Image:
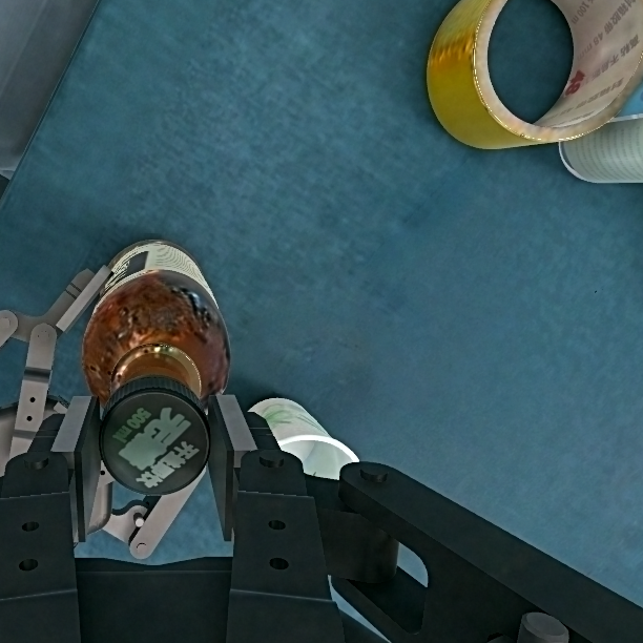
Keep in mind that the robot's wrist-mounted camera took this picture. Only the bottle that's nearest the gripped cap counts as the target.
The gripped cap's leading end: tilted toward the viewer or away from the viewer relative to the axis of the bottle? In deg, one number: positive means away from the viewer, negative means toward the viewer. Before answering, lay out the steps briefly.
Leading end at (153, 425)
10 mm back along its center line: (153, 436)
If it were straight, that would be at (152, 440)
The difference has a component of 4.0 px toward the viewer
At about 3.32 px/mm, that's 4.0 / 3.32 = 1.2 mm
Its tail end leans asin(1.2 / 10) = 7° that way, so its leading end points away from the viewer
Answer: +7

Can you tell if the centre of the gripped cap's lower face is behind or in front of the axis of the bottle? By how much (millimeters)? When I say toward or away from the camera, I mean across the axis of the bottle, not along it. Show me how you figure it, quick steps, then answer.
Leading end at (153, 425), bottle at (155, 402)
Gap along the axis ≈ 24.8 mm
Pushed straight on, it lands at (156, 395)
Its miss has a component of 7.0 px toward the viewer
Scale that way ≈ 2.79 px/mm
Offset = 7.0 / 2.79 = 2.5 mm
Answer: 2.5 mm in front

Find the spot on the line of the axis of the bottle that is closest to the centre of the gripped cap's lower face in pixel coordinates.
(153, 433)
